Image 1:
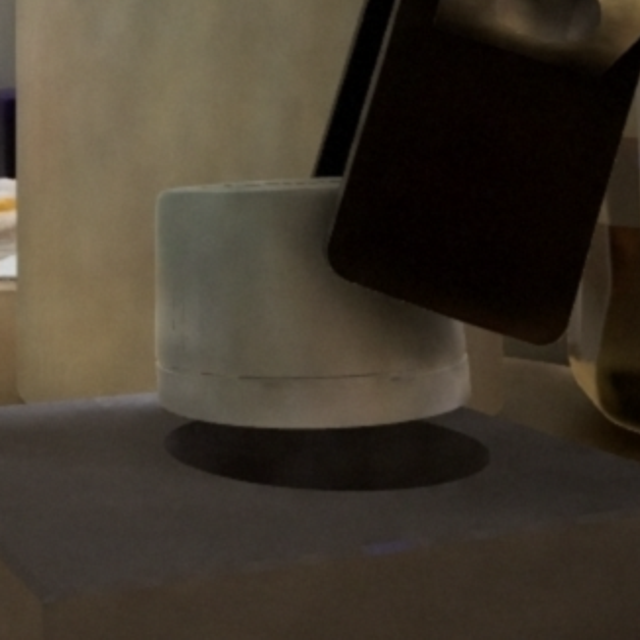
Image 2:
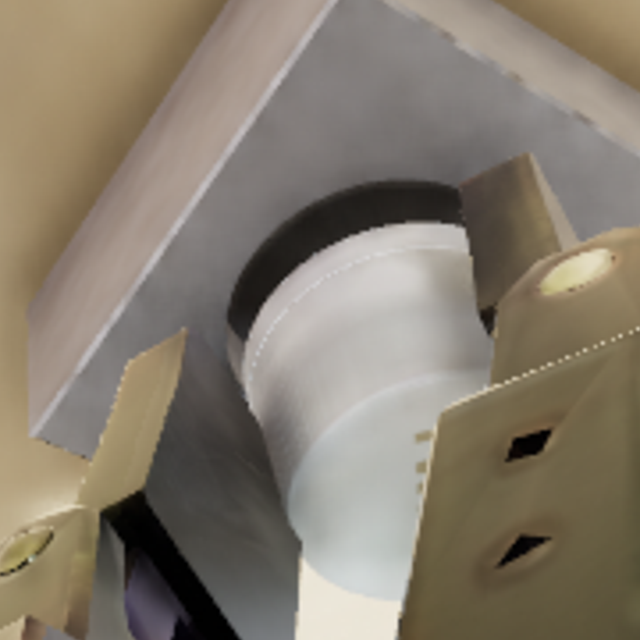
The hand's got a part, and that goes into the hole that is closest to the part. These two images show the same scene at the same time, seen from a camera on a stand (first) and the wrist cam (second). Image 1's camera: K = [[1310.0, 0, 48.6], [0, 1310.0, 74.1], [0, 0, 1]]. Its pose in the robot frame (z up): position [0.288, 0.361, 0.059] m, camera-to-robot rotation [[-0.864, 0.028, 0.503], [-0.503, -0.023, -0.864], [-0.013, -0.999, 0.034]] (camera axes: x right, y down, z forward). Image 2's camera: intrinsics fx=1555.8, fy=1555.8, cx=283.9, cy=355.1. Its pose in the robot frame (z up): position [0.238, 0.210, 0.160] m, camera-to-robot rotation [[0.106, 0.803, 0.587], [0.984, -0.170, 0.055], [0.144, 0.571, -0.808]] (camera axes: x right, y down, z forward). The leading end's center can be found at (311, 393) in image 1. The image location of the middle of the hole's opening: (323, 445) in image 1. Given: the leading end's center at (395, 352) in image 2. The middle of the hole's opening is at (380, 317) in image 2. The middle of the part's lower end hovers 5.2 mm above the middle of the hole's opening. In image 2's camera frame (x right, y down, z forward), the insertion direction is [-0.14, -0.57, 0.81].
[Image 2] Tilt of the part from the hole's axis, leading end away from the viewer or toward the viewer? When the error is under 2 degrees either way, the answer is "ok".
toward
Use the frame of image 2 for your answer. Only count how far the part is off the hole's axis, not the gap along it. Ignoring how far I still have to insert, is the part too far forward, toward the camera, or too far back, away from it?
It's too far back.
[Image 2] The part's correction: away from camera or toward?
Toward the camera.
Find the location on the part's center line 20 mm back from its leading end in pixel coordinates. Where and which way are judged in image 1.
(298, 199)
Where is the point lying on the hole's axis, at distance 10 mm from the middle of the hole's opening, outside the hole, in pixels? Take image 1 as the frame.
(321, 347)
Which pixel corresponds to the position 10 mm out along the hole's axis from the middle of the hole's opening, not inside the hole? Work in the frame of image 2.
(399, 372)
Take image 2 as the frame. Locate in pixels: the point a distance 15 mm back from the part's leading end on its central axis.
(427, 447)
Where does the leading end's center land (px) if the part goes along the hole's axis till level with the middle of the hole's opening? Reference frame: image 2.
(385, 324)
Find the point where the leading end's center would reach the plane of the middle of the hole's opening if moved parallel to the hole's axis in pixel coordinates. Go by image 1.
(312, 444)
